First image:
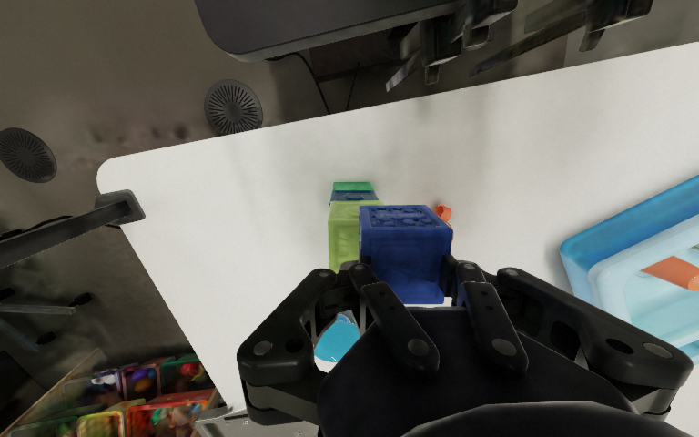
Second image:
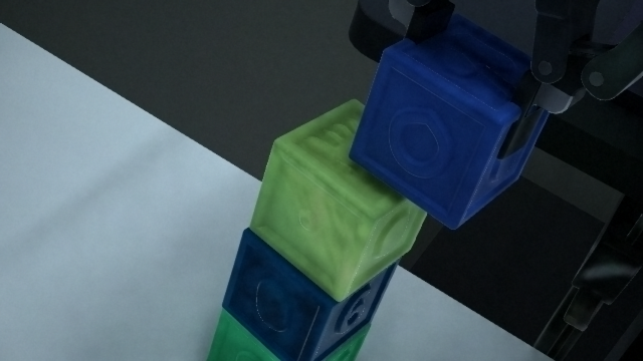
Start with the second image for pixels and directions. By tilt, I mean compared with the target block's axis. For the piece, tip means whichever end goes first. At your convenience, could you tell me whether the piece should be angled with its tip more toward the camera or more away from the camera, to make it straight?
Away
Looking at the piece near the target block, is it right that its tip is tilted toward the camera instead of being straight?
Yes
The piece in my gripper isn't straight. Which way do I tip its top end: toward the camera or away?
Toward the camera.
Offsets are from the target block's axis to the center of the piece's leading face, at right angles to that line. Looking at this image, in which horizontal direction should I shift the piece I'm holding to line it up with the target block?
To the left.
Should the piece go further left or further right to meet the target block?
left
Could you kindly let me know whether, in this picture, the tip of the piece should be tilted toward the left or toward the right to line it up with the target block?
The tip should be tilted toward the left.
